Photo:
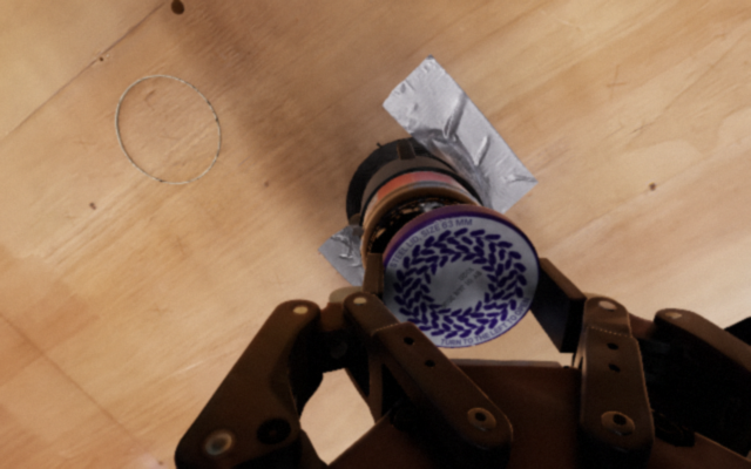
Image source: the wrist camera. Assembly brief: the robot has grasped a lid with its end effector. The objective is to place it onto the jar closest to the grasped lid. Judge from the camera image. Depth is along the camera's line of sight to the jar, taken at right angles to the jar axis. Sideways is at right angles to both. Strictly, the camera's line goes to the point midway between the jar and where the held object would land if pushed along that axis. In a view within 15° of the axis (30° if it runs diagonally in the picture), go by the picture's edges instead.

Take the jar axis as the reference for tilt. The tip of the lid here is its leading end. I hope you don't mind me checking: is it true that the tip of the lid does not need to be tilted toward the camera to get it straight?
Yes
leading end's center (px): (455, 274)
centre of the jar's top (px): (434, 271)
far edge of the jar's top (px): (456, 326)
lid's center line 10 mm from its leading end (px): (459, 287)
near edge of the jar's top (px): (410, 211)
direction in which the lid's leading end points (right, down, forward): [0.01, -0.44, 0.90]
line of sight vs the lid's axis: 34°
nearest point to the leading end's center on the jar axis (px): (436, 275)
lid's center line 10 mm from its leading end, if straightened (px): (459, 284)
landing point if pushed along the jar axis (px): (453, 269)
